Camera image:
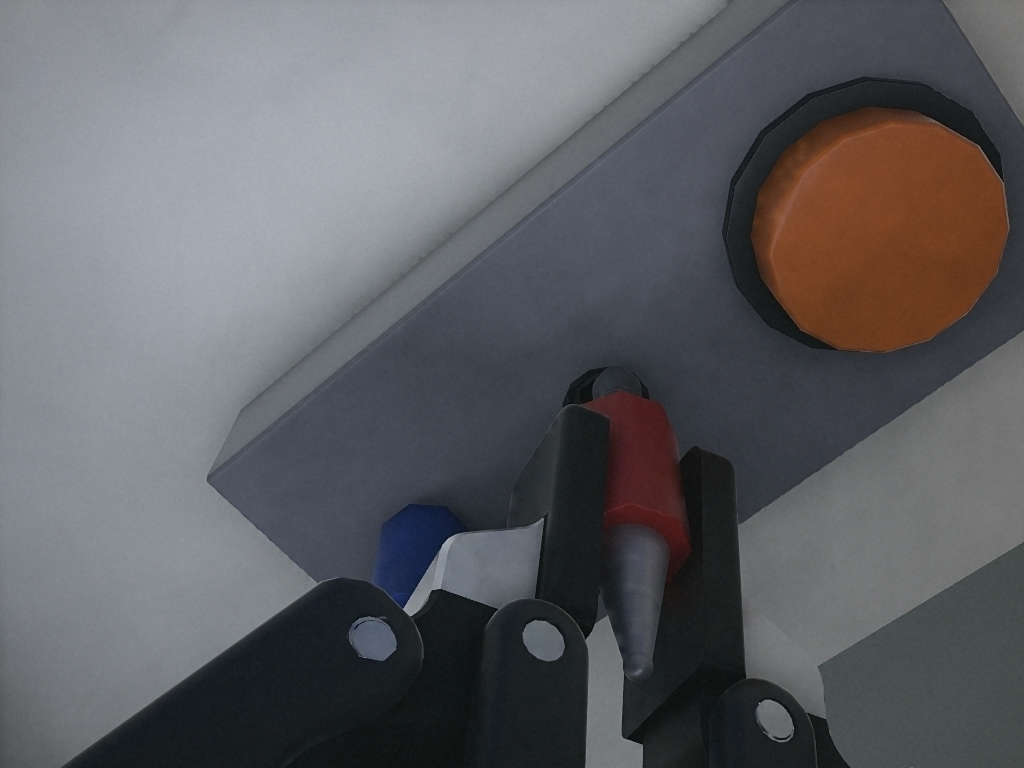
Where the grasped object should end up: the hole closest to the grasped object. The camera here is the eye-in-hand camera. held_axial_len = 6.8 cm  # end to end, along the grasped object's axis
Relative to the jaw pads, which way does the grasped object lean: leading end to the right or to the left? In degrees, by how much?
0°
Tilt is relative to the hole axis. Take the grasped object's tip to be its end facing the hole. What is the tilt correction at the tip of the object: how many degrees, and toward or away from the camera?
7° away from the camera
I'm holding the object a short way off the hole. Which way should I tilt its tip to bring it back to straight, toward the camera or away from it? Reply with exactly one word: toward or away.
away
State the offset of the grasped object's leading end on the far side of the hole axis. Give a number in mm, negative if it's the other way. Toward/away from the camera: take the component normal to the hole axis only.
-6.5
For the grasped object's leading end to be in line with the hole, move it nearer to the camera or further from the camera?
Further
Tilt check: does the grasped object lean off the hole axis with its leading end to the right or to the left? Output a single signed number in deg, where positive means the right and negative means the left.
5
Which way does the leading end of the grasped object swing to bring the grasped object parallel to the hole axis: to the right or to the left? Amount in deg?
Left, 5°
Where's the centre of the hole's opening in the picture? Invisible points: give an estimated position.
(606, 407)
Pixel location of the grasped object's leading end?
(615, 377)
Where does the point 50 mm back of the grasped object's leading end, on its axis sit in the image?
(631, 575)
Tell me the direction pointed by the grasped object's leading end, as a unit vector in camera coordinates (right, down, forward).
[0.04, -0.52, 0.86]
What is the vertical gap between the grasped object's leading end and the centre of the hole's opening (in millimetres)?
3.1 mm
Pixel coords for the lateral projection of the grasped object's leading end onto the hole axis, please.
(608, 414)
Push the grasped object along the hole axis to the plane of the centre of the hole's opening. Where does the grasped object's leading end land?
(613, 370)
